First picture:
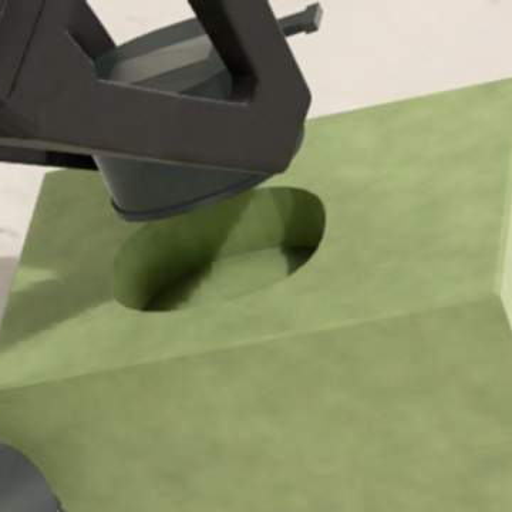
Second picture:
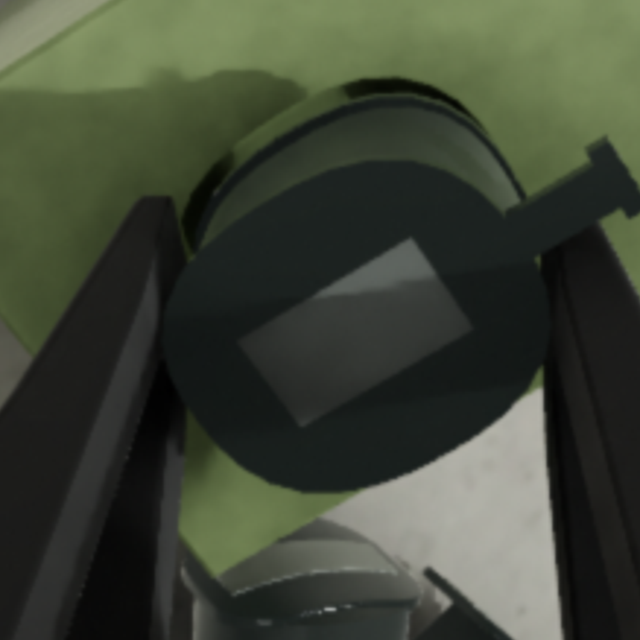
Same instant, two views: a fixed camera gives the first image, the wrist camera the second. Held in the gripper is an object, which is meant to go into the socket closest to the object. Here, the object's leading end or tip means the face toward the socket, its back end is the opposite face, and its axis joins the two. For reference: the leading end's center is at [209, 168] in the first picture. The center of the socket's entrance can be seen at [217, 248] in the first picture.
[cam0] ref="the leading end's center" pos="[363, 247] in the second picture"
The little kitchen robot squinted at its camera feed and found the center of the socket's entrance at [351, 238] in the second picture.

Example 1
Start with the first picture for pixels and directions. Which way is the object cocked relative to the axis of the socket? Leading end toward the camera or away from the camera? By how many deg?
7° toward
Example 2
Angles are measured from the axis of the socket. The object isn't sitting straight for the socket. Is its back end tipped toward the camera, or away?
Away
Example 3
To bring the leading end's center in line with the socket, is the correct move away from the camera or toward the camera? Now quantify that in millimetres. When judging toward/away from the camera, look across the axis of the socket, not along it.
3 mm toward
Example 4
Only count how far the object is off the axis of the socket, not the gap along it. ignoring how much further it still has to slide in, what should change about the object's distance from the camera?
make it closer
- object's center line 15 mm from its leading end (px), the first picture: [173, 90]
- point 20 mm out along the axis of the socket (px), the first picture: [178, 148]
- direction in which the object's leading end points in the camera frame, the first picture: [0.39, 0.82, 0.43]
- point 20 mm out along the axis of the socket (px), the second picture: [369, 318]
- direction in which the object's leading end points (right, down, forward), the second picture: [0.06, -0.36, 0.93]
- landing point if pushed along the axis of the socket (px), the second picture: [352, 200]
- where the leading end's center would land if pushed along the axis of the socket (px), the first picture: [234, 232]
